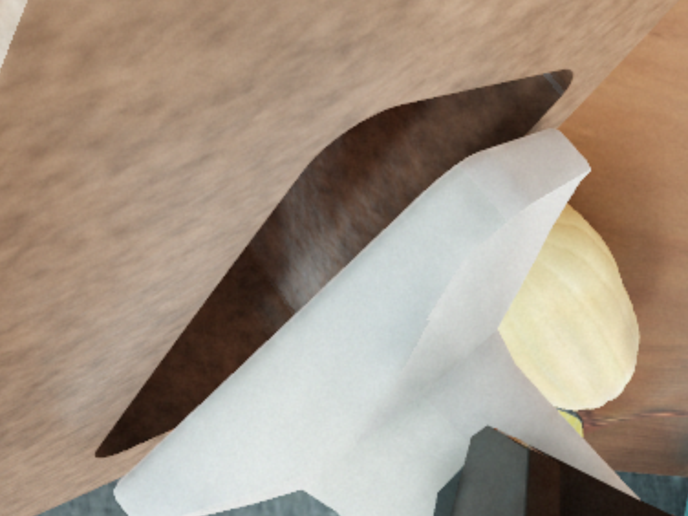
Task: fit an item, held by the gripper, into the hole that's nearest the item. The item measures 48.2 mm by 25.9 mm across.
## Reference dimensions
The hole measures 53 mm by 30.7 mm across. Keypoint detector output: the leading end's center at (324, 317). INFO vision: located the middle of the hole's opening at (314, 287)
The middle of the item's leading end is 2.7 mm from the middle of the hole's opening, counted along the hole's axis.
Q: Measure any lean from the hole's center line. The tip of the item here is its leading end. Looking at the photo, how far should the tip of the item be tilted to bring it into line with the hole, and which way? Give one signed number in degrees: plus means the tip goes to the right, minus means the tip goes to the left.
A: 4°
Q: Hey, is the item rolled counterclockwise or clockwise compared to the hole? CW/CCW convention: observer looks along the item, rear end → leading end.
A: Clockwise
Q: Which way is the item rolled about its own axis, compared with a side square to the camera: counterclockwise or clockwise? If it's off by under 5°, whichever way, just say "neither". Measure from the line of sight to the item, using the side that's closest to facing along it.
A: Counterclockwise
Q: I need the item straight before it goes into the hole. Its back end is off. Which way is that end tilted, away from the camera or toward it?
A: Away from the camera.
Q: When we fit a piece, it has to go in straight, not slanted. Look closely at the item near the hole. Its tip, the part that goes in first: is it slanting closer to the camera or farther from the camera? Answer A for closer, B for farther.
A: A
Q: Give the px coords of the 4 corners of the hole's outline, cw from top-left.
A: (344, 116), (593, 62), (301, 369), (82, 469)
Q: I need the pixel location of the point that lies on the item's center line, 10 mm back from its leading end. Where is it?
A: (399, 407)
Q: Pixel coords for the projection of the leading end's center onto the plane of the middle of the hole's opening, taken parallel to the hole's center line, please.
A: (307, 292)
